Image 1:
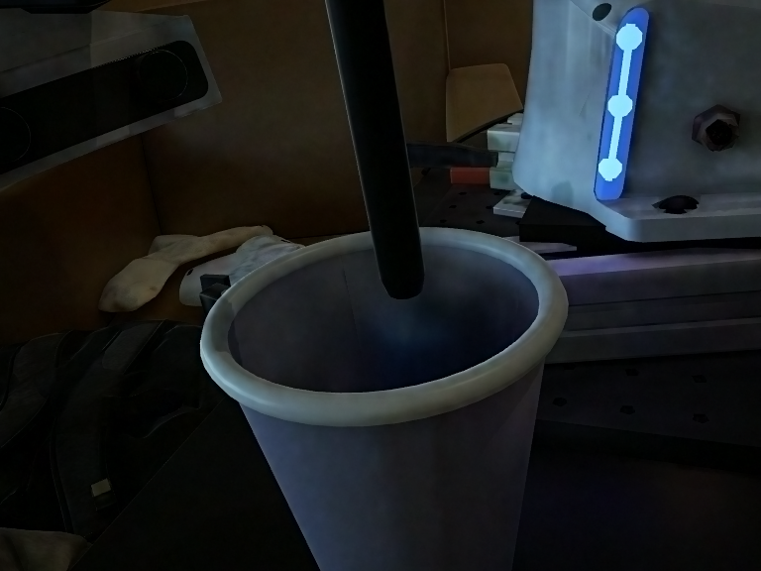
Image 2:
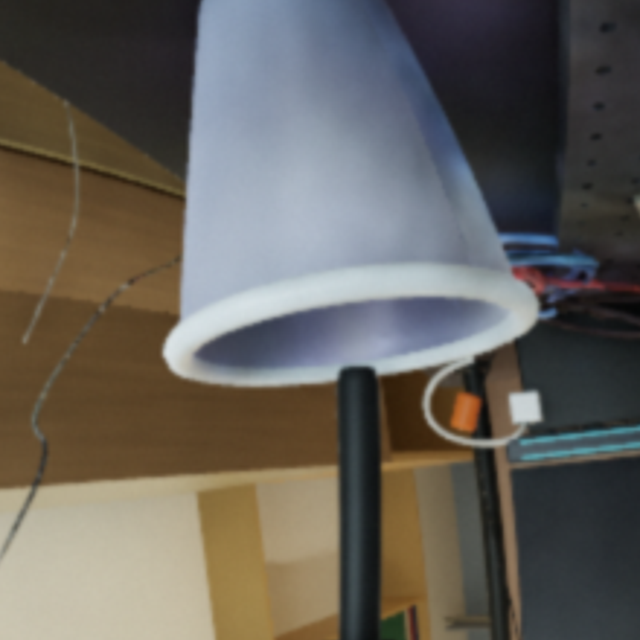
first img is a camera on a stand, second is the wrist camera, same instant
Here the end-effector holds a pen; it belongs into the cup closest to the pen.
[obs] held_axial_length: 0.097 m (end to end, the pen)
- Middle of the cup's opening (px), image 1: (379, 295)
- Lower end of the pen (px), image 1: (405, 288)
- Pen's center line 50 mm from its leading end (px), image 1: (369, 81)
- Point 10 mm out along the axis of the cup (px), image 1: (374, 258)
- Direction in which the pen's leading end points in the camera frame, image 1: [0.16, 0.83, 0.54]
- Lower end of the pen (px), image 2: (357, 368)
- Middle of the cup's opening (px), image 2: (354, 349)
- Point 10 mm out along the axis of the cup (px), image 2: (360, 390)
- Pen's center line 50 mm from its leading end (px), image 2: (360, 569)
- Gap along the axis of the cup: 3 mm
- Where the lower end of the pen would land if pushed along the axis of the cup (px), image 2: (355, 356)
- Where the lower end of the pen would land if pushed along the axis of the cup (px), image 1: (406, 300)
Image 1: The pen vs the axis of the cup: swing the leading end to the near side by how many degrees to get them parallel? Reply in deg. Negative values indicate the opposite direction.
6
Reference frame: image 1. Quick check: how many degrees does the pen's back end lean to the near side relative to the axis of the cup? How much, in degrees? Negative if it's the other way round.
6
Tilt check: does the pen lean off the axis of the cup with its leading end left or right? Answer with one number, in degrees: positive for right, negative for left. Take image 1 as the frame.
2
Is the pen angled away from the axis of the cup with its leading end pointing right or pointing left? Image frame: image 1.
Right
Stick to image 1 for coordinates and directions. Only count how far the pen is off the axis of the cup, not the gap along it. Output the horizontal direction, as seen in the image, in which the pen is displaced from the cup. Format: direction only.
right
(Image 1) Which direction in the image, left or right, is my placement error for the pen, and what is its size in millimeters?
Right, 6 mm
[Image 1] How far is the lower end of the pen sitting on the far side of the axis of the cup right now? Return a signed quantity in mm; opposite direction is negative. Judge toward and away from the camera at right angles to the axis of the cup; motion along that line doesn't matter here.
-5
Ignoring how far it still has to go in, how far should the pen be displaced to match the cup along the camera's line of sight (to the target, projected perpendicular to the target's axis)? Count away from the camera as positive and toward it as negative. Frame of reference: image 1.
+5 mm
